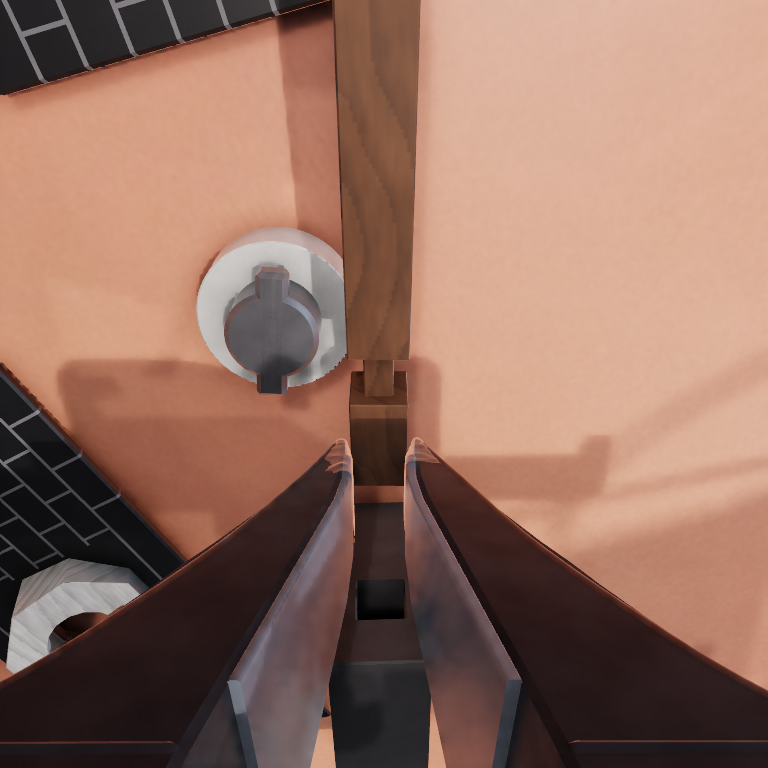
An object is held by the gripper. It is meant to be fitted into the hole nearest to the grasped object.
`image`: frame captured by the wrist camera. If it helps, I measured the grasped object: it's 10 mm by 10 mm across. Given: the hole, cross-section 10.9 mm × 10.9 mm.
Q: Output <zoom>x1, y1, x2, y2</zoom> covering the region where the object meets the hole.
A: <zoom>130, 260, 570, 700</zoom>
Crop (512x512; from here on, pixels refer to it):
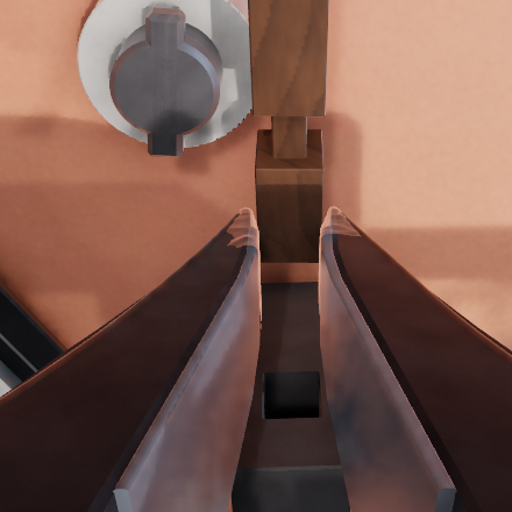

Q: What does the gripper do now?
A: Tilt the object's tail end 7 degrees farther from the camera, pivoting on its leading end. Move the object 1.6 mm closer to the camera. Then push it straight in.
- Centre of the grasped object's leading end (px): (289, 241)
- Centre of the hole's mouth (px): (291, 394)
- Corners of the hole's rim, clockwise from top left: (262, 372), (319, 371), (322, 417), (262, 419)
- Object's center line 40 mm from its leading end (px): (288, 26)
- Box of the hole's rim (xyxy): [262, 371, 322, 419]
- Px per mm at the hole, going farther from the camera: 4.2
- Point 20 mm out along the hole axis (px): (289, 313)
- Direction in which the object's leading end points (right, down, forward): [0.00, 0.79, 0.61]
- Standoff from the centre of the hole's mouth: 34.3 mm
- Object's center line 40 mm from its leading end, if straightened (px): (285, 11)
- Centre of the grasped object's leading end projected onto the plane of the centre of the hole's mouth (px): (292, 387)
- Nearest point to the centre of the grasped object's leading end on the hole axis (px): (288, 248)
